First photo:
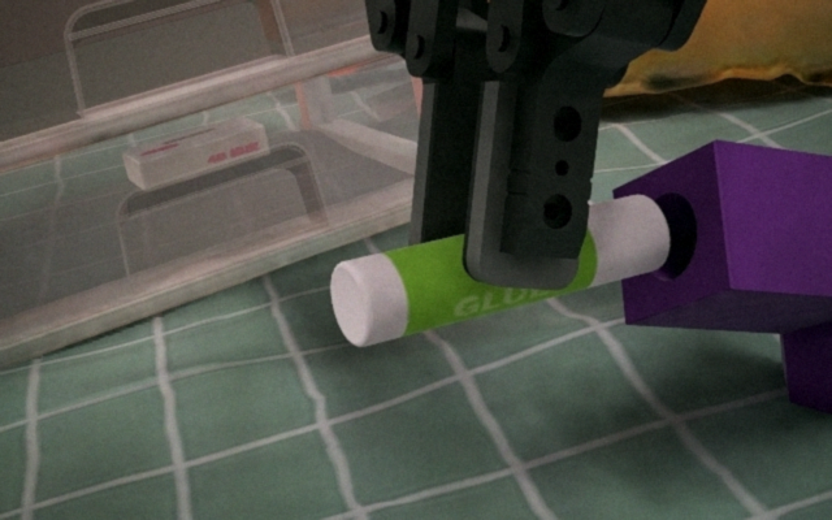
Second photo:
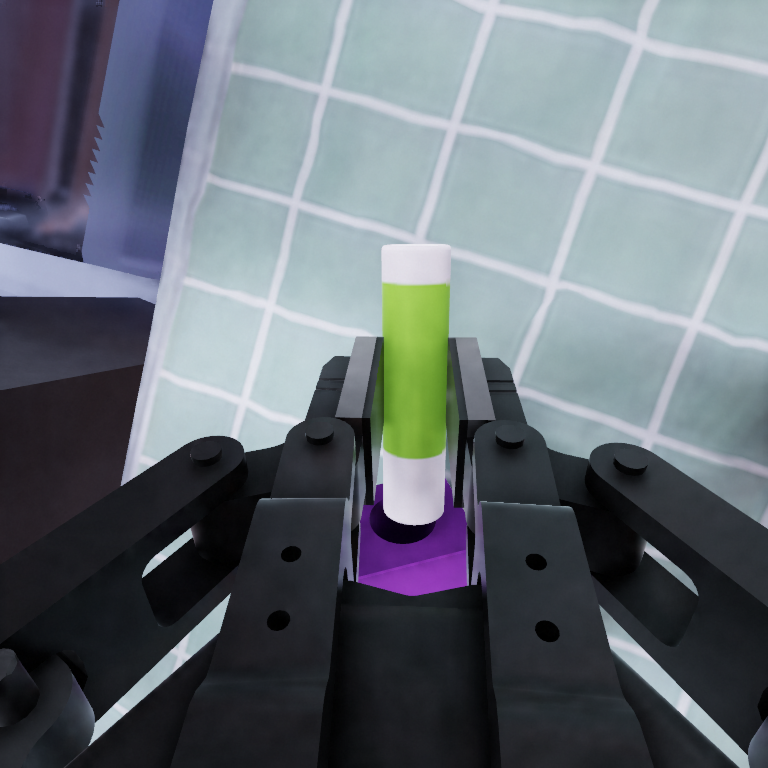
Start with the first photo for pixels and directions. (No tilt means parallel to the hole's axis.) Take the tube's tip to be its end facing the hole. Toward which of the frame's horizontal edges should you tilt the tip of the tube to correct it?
Toward the bottom edge
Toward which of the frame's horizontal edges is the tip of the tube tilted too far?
Toward the top edge
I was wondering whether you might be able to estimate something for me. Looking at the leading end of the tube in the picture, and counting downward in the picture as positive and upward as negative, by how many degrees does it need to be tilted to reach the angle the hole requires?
+16°
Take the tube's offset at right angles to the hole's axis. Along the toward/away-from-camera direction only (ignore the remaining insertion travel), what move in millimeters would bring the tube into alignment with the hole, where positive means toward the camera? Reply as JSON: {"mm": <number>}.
{"mm": 3.0}
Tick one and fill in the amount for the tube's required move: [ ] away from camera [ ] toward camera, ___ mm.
Toward camera, 3.0 mm
